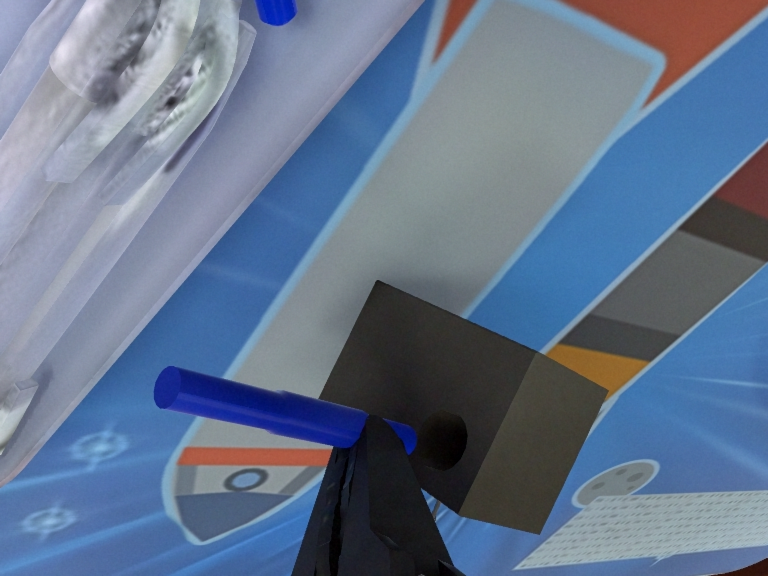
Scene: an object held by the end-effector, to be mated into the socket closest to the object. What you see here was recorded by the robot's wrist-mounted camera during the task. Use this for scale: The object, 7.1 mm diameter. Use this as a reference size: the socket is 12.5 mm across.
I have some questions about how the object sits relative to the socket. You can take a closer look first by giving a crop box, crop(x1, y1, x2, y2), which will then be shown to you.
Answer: crop(290, 320, 530, 560)
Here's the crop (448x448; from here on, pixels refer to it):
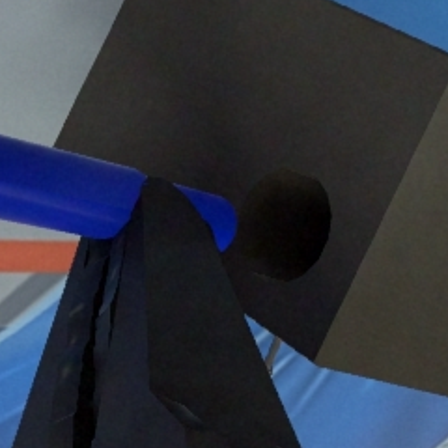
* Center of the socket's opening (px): [283, 224]
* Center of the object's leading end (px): [219, 226]
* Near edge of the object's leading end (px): [241, 234]
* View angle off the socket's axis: 38°
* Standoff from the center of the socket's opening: 10.3 mm
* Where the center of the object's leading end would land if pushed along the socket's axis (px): [279, 245]
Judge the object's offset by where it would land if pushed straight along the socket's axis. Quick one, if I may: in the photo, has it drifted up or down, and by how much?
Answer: Down, 2.3 mm
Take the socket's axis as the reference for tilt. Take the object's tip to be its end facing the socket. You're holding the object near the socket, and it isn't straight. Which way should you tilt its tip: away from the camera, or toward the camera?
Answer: toward
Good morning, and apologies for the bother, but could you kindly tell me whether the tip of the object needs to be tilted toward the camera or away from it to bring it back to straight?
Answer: Toward
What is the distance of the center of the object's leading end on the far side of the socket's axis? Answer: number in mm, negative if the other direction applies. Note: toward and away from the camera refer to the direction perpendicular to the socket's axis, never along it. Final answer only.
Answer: -0.3
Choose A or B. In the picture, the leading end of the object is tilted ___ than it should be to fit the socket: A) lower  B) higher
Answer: B
